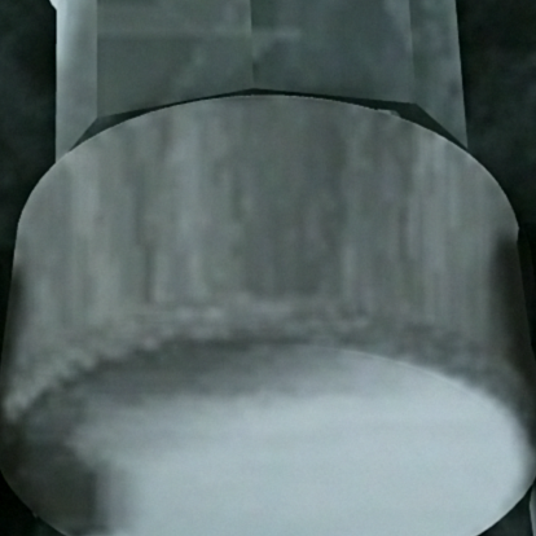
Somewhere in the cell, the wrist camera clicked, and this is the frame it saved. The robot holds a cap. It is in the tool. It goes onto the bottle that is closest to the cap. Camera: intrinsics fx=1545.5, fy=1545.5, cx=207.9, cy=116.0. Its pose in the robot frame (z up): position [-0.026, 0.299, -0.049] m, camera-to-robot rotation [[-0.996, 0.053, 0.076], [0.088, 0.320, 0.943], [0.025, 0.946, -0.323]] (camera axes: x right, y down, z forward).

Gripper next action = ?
Swing the cap's tail end 21° away from the camera, pivoting on its leading end. Shift the cap 2 mm toward the camera. Then push it straight on.

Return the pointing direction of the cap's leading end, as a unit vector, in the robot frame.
[-0.01, 0.37, -0.93]

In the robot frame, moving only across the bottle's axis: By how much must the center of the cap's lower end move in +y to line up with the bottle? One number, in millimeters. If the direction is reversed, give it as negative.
-2

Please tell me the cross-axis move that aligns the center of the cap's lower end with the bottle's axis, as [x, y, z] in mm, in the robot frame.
[0.1, -1.8, 0.0]
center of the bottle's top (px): (260, 157)
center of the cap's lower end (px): (266, 255)
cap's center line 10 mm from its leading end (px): (266, 404)
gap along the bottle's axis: 5 mm
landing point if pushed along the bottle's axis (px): (263, 166)
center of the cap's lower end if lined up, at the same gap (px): (263, 247)
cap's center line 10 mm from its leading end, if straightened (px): (273, 425)
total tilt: 22°
